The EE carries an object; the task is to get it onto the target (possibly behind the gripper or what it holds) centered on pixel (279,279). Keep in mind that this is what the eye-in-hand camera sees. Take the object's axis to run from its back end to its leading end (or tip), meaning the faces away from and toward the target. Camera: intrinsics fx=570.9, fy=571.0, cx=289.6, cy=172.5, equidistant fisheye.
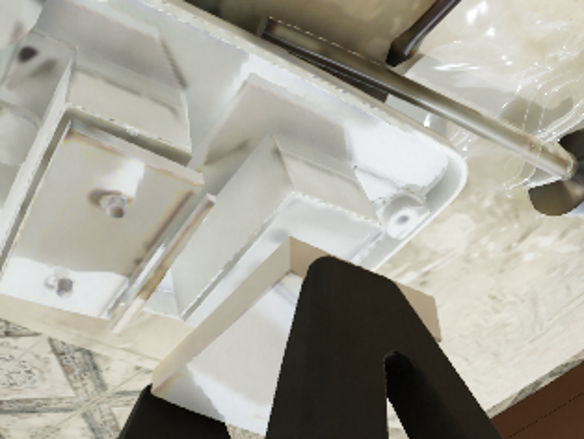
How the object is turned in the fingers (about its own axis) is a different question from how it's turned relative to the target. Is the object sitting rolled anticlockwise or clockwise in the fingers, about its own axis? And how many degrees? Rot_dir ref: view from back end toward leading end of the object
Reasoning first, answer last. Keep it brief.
Across its leading end, its midline runs from (206, 314) to (348, 361)
Square in the fingers, that would run from (210, 310) to (342, 364)
So it's rolled about 6° anticlockwise
=> Anticlockwise, 6°
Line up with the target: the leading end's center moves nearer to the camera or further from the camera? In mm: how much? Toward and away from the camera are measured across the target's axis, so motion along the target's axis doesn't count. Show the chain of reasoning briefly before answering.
Leading end at (281, 340), target at (279, 279)
Gap along the axis ≈ 24.2 mm
Pushed straight on, it lands at (256, 234)
Its miss has a component of 49.1 px nearer to the camera
Scale that way ≈ 3.07 px/mm
Offset = 49.1 / 3.07 = 16.0 mm
=> Further, 16.0 mm
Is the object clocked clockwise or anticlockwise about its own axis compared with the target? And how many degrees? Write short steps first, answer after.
Across its leading end, its midline runs from (206, 314) to (348, 361)
Matched to the target, that would run from (208, 312) to (345, 362)
So it's rolled about 3° anticlockwise
=> Anticlockwise, 3°
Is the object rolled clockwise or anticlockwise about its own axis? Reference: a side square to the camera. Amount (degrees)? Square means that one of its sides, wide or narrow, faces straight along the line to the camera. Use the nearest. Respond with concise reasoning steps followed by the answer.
Across its leading end, its midline runs from (206, 314) to (348, 361)
Square to the camera, that would run from (198, 337) to (364, 340)
So it's rolled about 31° clockwise
=> Clockwise, 31°
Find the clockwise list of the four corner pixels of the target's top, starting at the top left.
(298, 190), (387, 224), (265, 343), (181, 326)
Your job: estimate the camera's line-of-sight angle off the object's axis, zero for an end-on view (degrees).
59°
